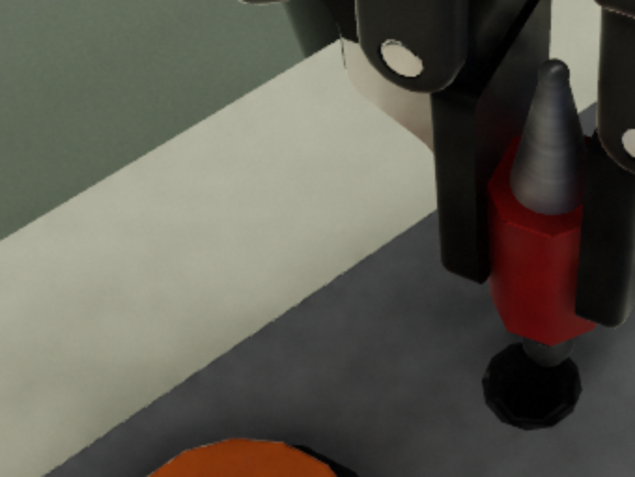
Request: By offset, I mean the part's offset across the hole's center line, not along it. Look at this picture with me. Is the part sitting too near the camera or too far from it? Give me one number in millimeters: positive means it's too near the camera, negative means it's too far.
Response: -4.8 mm
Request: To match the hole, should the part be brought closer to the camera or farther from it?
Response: Closer
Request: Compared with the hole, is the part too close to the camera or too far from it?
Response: Too far
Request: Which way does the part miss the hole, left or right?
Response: right
